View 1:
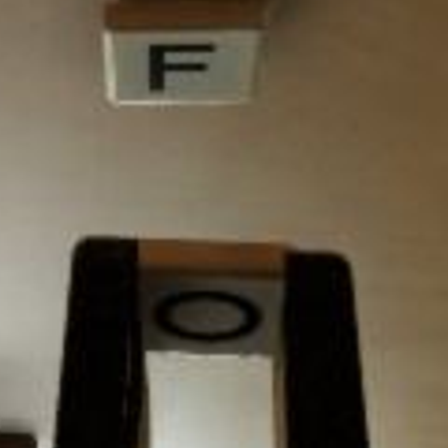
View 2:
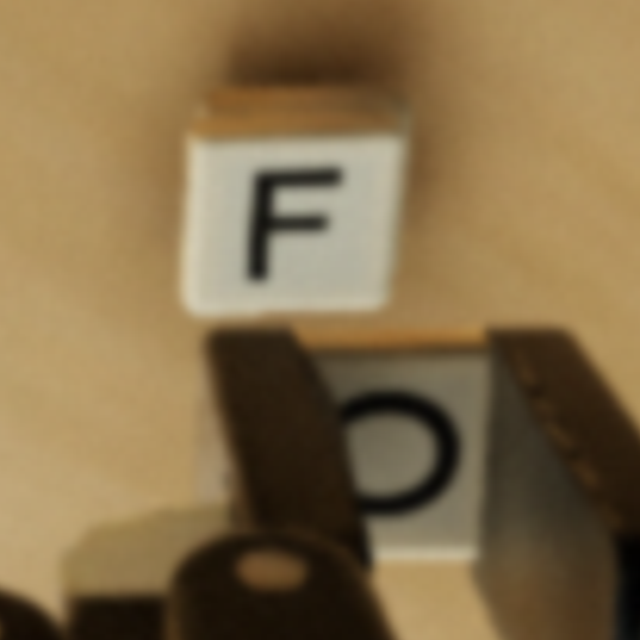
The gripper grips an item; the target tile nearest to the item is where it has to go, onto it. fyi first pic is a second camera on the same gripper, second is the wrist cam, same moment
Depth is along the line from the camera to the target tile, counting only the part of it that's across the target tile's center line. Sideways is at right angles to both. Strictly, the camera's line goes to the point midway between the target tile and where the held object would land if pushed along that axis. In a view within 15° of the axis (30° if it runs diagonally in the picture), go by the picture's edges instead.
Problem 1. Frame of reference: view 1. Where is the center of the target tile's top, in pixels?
x=182, y=68

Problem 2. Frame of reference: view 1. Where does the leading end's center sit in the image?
x=207, y=283

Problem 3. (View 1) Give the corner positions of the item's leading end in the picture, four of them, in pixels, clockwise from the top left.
x=122, y=232, x=300, y=239, x=286, y=329, x=123, y=322

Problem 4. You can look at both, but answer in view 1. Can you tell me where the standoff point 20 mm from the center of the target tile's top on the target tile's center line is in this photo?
x=189, y=228

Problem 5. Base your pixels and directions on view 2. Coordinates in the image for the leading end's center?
x=375, y=432

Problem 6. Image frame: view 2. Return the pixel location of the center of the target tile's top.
x=295, y=225

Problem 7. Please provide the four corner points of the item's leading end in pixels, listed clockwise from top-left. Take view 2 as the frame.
x=262, y=323, x=502, y=322, x=484, y=537, x=253, y=539

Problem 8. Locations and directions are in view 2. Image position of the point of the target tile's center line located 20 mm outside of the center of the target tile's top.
x=344, y=350

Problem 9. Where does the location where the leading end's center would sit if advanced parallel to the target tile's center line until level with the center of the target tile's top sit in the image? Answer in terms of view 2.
x=313, y=273

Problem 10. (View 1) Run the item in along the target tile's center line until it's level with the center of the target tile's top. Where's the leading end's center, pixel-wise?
x=198, y=88

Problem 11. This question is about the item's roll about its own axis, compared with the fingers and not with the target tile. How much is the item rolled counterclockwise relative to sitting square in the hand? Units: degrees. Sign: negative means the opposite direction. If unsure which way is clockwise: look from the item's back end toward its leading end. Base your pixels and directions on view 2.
0

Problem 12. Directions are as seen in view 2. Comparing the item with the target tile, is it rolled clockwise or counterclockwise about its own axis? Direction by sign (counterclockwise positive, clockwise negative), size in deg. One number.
0

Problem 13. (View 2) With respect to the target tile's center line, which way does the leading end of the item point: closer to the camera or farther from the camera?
Farther

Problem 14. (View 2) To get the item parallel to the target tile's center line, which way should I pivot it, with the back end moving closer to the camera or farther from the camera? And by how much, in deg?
Farther, 11°

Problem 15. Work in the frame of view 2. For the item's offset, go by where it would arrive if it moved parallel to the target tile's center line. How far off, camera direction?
5 mm too far from the camera.

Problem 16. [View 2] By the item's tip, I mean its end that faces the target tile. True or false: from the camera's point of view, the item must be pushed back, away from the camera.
False
